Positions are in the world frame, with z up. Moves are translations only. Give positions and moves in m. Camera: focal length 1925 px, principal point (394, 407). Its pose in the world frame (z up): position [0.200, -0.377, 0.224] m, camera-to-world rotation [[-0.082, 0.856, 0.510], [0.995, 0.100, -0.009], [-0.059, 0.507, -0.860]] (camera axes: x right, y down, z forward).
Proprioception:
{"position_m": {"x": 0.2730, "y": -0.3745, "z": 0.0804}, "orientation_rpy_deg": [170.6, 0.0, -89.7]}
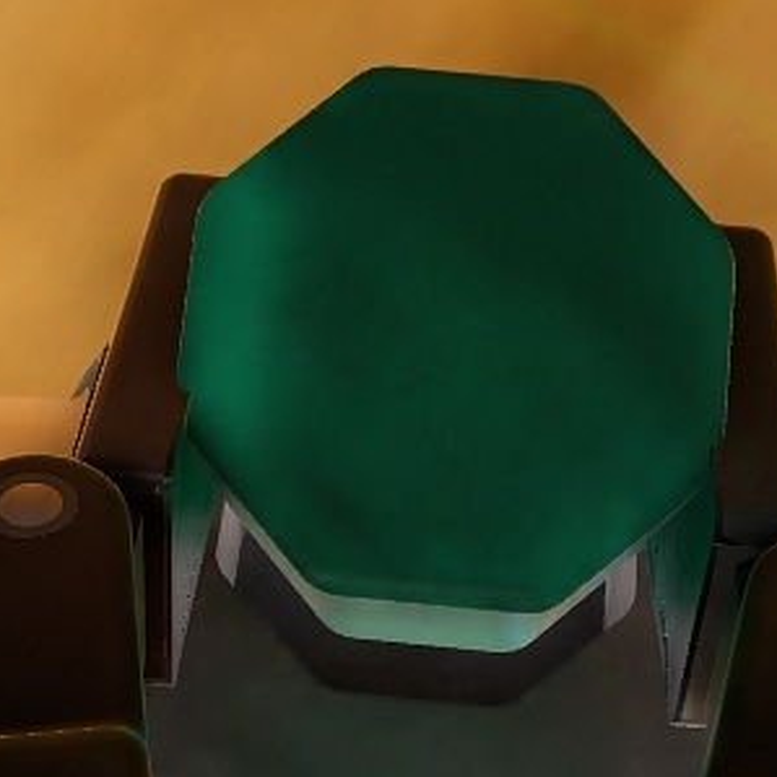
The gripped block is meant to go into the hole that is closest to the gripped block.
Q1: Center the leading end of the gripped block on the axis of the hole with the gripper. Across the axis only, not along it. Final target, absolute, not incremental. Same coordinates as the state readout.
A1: {"x": 0.2730, "y": -0.3748, "z": 0.0805}
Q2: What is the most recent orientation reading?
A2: [170.6, 0.0, -89.7]
